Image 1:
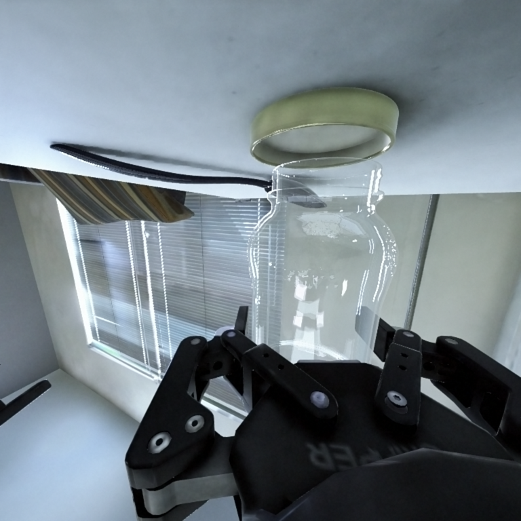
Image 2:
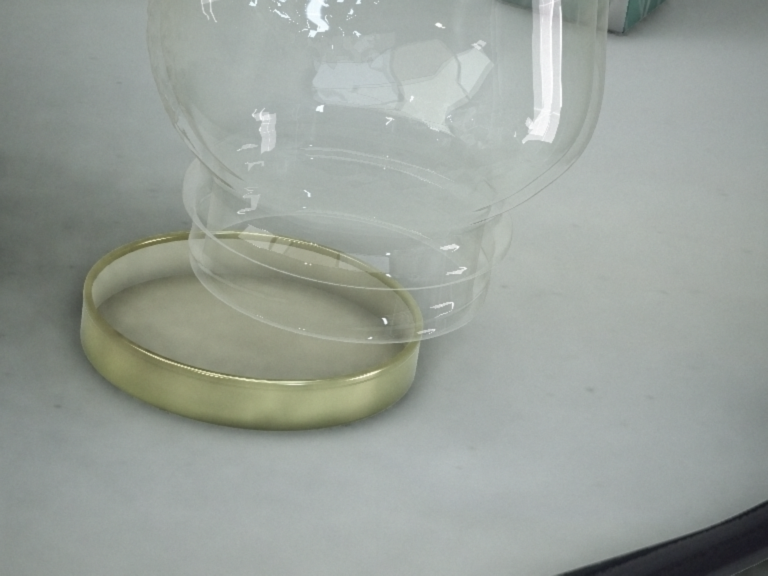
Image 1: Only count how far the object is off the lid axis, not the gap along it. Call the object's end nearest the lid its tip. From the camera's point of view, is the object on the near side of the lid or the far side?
The far side.
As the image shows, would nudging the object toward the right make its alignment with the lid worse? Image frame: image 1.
Yes
